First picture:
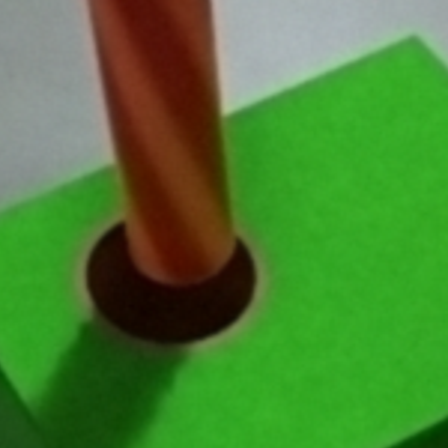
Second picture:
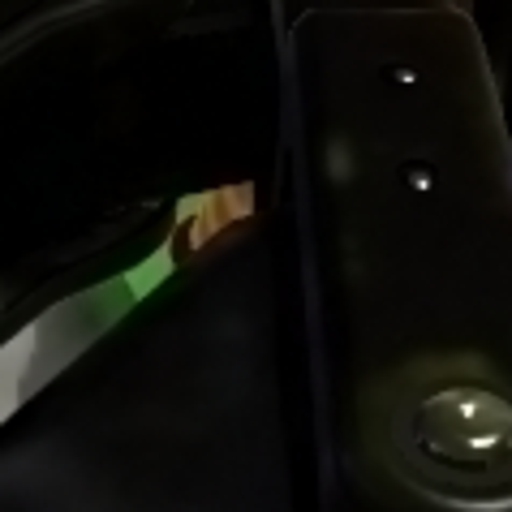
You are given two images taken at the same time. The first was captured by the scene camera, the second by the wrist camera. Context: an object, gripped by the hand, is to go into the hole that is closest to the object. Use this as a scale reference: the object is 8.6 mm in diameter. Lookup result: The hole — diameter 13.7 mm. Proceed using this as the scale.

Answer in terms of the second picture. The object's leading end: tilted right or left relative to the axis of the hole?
Right
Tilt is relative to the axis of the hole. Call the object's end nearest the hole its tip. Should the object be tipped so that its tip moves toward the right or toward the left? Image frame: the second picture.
Its tip should move toward the left.
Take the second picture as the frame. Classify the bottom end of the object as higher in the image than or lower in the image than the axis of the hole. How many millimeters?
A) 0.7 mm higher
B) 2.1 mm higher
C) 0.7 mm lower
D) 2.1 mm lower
B
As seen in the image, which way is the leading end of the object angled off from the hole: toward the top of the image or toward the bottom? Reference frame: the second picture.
bottom
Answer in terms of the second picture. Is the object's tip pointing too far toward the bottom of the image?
Yes
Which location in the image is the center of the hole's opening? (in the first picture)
(170, 274)
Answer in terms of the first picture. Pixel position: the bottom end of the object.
(182, 247)
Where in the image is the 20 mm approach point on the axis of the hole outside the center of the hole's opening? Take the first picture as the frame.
(178, 102)
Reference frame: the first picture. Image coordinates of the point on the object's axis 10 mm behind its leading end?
(170, 159)
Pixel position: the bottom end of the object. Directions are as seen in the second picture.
(212, 237)
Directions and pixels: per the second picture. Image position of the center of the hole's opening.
(205, 248)
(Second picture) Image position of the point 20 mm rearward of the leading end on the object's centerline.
(224, 213)
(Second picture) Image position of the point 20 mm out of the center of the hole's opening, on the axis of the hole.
(231, 233)
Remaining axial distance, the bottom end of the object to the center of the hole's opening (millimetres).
0.9 mm
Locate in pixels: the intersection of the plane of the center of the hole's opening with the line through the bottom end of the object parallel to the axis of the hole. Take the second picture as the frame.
(211, 237)
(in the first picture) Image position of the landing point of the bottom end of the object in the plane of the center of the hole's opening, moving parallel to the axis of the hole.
(182, 254)
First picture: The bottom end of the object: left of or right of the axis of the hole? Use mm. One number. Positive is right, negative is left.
0.8
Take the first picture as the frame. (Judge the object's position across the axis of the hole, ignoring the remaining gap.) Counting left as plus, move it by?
0.8 mm
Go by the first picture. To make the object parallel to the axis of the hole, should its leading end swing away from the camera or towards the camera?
Away
